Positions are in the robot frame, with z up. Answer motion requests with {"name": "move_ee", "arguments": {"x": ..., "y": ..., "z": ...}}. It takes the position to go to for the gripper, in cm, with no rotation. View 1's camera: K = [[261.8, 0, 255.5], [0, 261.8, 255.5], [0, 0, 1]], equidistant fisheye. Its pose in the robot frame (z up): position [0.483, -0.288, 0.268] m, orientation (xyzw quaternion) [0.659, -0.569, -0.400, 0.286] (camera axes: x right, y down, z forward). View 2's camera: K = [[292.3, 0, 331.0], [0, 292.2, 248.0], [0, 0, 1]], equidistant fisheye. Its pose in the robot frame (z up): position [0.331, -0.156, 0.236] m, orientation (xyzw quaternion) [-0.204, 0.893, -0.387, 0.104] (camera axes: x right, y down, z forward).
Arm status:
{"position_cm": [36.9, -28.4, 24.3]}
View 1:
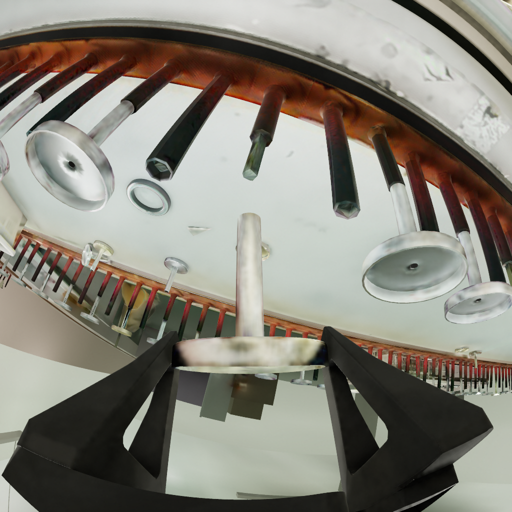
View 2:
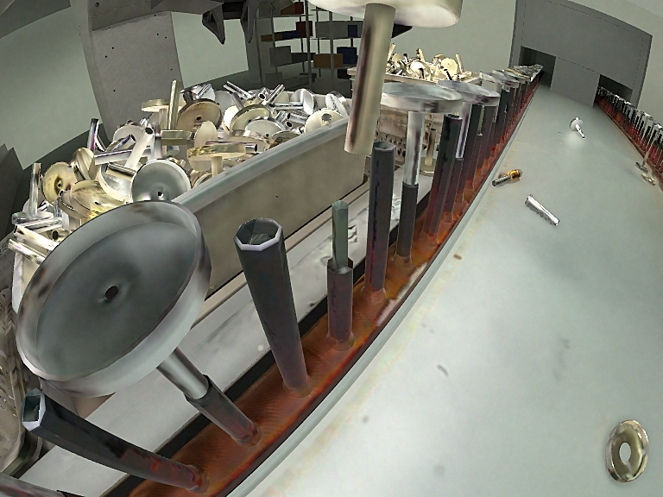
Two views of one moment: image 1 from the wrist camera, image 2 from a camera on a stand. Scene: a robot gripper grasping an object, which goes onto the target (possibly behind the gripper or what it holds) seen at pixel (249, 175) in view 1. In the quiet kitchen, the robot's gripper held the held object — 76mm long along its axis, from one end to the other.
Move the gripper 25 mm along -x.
{"name": "move_ee", "arguments": {"x": 34.4, "y": -28.4, "z": 24.3}}
